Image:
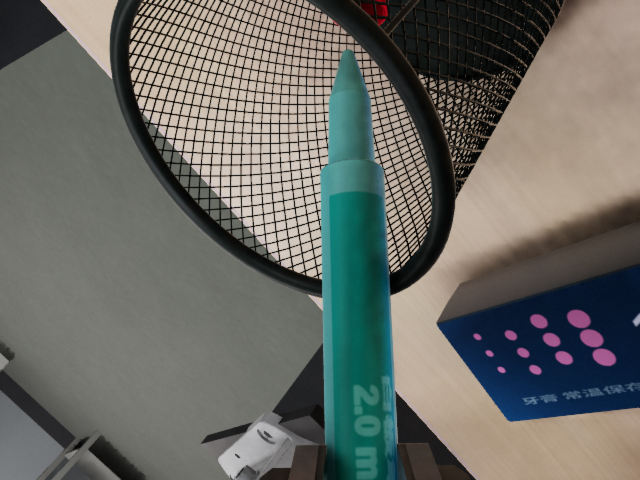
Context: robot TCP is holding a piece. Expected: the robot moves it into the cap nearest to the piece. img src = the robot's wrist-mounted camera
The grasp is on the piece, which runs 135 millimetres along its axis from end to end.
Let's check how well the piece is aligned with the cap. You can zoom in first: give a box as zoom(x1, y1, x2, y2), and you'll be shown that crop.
zoom(260, 0, 440, 180)
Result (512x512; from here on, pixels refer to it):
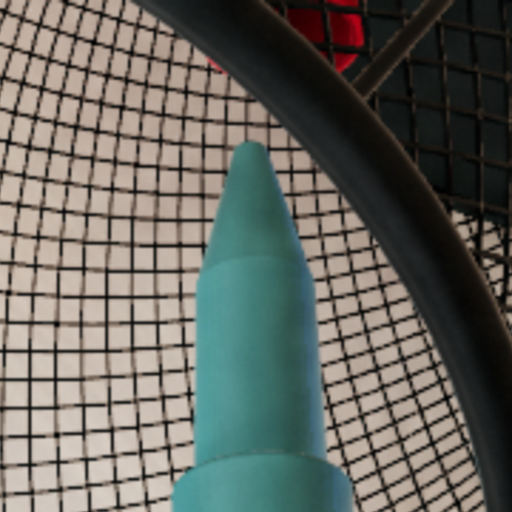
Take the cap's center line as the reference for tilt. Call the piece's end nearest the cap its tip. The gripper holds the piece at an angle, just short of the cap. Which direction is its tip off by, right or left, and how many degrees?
Left, 4 degrees
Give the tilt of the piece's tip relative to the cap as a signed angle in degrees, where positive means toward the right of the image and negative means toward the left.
-4°
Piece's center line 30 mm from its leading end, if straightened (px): (237, 434)
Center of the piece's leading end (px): (250, 147)
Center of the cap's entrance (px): (279, 38)
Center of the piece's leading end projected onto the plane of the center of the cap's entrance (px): (255, 37)
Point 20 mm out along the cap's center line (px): (272, 217)
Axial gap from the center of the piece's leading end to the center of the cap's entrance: 12 mm
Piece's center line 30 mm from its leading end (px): (260, 435)
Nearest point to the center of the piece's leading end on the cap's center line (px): (275, 148)
